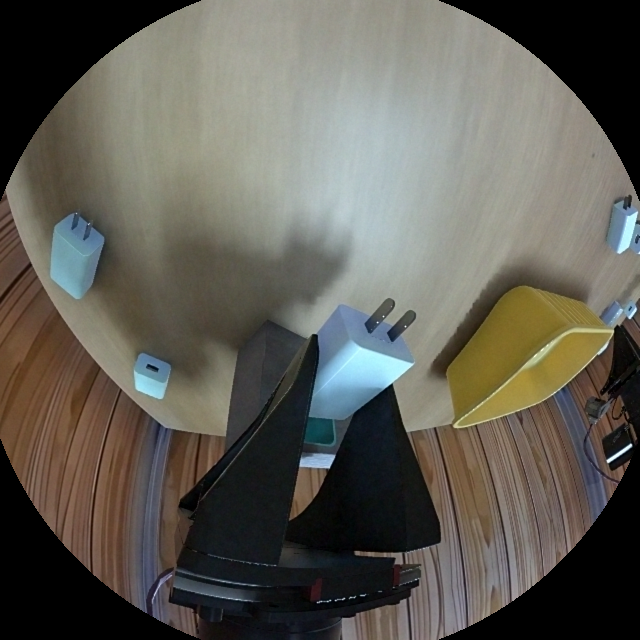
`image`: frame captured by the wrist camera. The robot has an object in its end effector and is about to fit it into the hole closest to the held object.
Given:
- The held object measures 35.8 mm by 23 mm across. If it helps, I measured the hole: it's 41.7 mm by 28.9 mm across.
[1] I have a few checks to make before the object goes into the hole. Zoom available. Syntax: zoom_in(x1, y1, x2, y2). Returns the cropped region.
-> zoom_in(210, 210, 520, 520)
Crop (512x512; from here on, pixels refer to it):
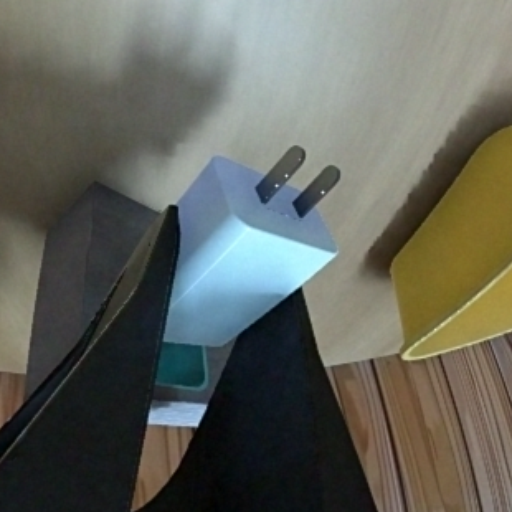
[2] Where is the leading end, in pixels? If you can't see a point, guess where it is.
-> (174, 310)
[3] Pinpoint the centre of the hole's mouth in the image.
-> (161, 345)
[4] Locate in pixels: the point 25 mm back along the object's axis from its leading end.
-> (223, 262)
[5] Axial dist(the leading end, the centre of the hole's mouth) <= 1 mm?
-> No
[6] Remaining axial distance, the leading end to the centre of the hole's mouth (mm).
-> 25.4 mm
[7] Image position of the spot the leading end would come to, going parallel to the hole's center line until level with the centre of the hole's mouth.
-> (126, 334)
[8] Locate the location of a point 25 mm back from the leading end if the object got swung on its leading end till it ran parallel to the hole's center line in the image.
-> (235, 275)
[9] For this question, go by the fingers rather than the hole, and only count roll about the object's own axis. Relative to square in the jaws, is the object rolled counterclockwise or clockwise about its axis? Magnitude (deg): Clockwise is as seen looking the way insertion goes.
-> 13.5° counterclockwise
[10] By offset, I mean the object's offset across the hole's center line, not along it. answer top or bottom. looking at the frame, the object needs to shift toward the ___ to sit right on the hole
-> bottom
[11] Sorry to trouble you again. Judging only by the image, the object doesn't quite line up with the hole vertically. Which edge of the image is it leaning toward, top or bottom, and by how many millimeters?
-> Top, 8.8 mm
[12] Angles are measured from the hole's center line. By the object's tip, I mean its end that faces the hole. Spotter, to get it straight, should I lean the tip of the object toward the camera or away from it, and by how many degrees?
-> Toward the camera, 3.5°
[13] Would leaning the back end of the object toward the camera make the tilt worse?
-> Yes
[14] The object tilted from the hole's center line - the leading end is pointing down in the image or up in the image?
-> Down
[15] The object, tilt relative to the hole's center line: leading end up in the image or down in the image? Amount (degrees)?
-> 10.2° down
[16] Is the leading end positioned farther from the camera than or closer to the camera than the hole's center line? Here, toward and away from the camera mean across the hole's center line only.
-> Closer
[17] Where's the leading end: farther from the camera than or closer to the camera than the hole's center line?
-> Closer
